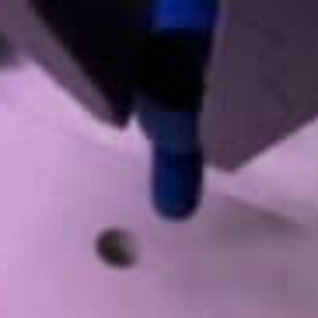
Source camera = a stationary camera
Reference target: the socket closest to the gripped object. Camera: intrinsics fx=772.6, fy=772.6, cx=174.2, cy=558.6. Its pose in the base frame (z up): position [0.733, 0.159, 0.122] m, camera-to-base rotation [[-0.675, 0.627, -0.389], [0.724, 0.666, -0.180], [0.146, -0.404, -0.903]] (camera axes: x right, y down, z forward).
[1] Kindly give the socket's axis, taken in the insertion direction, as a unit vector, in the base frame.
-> [0.00, 0.00, -1.00]
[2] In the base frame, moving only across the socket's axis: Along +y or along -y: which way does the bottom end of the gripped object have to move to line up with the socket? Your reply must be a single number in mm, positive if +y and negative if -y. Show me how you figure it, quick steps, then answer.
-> Move right ≈ -7.8 mm, along [-0.61, 0.79, 0.00]
Move farther from the camera ≈ -1.2 mm, along [-0.79, -0.61, 0.00]
y: -7.8 × 0.79 + -1.2 × -0.61 = -5.4 mm
Final answer: -5.4
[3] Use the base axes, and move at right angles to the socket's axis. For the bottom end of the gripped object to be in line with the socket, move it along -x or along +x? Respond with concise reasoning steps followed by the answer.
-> Move right ≈ -7.8 mm, along [-0.61, 0.79, 0.00]
Move farther from the camera ≈ -1.2 mm, along [-0.79, -0.61, 0.00]
x: -7.8 × -0.61 + -1.2 × -0.79 = 5.7 mm
Final answer: +x
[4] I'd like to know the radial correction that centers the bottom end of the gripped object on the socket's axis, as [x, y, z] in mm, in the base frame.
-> [5.8, -5.4, 0.0]
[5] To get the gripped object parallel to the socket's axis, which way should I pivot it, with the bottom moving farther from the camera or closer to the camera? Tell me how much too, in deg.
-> closer, 16 degrees
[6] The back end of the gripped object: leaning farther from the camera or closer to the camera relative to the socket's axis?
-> closer
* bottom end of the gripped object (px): x=175, y=198
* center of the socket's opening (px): x=122, y=247
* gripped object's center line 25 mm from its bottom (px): x=182, y=84
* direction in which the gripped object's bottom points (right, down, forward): [-0.04, 0.15, 0.99]
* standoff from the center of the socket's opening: 11.1 mm
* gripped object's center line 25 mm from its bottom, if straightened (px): x=202, y=47
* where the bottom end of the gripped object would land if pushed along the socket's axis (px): x=166, y=250
